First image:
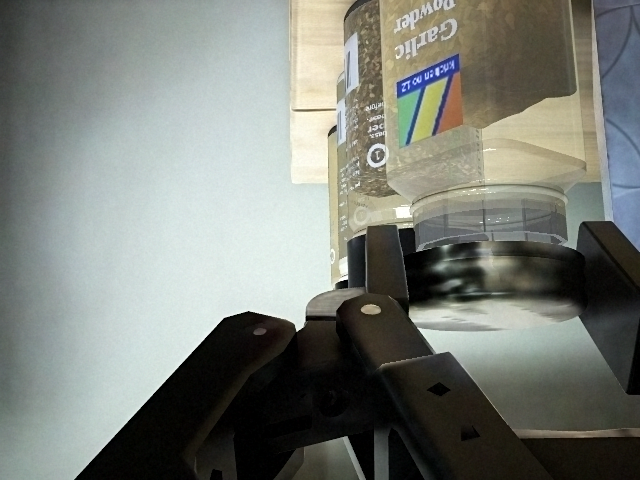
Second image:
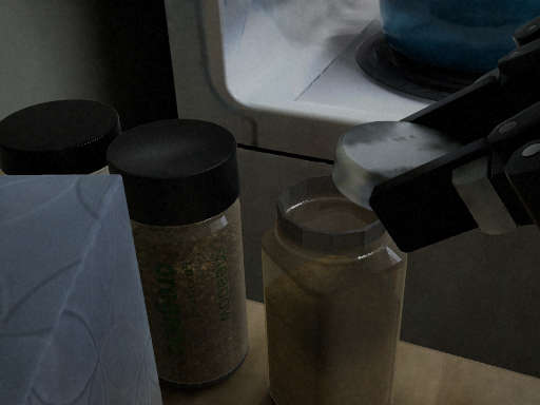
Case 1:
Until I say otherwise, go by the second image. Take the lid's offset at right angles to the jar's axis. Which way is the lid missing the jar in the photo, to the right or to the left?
It's missing it to the right.

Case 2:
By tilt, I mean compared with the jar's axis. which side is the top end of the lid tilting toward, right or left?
right
